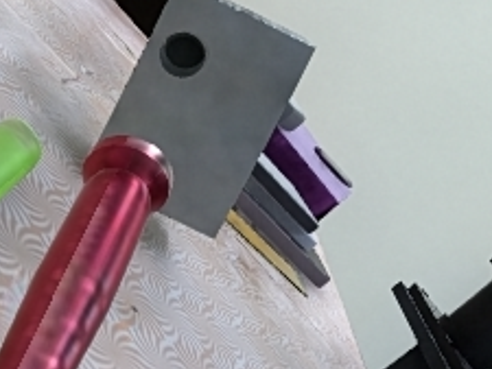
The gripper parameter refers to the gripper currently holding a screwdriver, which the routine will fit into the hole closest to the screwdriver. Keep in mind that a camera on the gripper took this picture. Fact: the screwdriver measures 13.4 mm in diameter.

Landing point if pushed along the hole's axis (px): (179, 63)
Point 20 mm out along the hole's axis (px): (179, 62)

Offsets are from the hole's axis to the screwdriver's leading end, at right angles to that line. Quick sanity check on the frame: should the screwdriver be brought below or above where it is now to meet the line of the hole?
Above

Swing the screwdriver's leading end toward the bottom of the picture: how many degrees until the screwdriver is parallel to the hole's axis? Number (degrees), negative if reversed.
23

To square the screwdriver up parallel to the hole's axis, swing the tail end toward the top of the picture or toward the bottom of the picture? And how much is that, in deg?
23° up
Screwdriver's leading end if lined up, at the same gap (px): (138, 151)
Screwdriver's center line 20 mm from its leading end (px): (89, 255)

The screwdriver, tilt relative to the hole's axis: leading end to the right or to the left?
Right

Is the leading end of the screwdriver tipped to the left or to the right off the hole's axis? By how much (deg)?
10° right
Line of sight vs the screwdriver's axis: 41°
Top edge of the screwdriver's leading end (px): (126, 131)

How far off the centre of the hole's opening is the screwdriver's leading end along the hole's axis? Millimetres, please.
Unclear from nearly end-on: about 130 to 157 mm. A side view would settle it.
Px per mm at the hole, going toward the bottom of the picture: 3.1
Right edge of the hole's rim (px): (205, 55)
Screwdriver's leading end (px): (131, 168)
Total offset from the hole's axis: 2.8 mm
